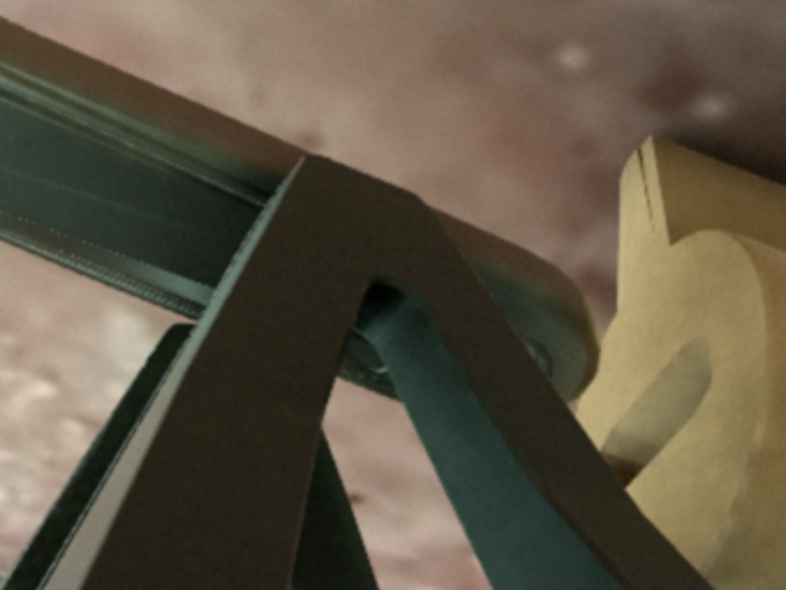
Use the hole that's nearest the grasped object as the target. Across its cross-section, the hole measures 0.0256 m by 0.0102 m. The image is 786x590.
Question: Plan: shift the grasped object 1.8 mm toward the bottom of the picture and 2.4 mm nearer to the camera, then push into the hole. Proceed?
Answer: No. That move goes the wrong way. Tilt the grasped object's back end 3° toward the bottom of the picture and 15° further from the camera, pivoting on its leading end. Roll it 2° clockwise, as seen from its back end. Shift the grasped object 1.8 mm toward the bottom of the picture and 2.4 mm further from the camera. Then slide it straight in.
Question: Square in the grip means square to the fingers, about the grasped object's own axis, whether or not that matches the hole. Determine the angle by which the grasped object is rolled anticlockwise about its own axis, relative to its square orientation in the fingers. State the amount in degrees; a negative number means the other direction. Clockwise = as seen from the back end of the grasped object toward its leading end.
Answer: 0
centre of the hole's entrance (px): (650, 421)
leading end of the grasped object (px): (579, 378)
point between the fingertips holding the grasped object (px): (290, 275)
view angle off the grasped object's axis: 55°
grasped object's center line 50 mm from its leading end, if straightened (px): (155, 224)
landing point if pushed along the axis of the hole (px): (664, 408)
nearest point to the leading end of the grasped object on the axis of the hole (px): (567, 391)
